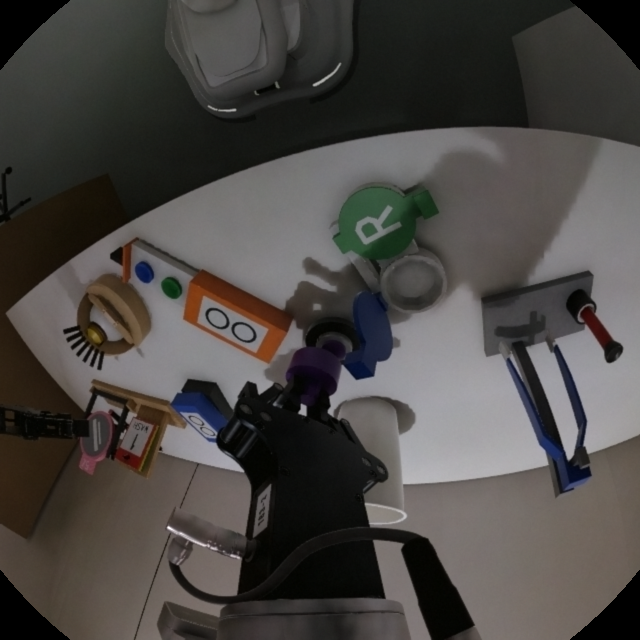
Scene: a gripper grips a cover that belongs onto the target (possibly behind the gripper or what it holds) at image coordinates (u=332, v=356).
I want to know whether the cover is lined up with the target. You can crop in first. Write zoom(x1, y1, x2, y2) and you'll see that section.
zoom(270, 330, 370, 430)
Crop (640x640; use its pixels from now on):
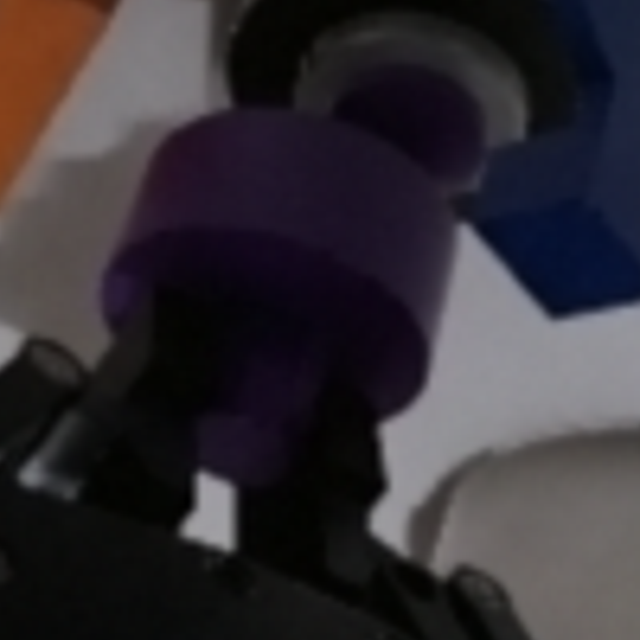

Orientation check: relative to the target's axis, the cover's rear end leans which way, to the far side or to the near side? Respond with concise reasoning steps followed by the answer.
If it were straight, the cover would be seen about 49° from end-on
It's seen about 52° from end-on
Its rear end leans 52 - 49 = 3° to the far side, so its leading end points to the near side
So: Far side
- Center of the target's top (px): (398, 167)
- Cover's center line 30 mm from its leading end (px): (234, 427)
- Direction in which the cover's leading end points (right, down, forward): [0.22, -0.64, 0.73]
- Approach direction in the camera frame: [0.17, -0.62, 0.77]
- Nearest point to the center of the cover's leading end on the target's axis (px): (385, 231)
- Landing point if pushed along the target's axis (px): (315, 155)
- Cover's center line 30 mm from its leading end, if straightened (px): (248, 424)
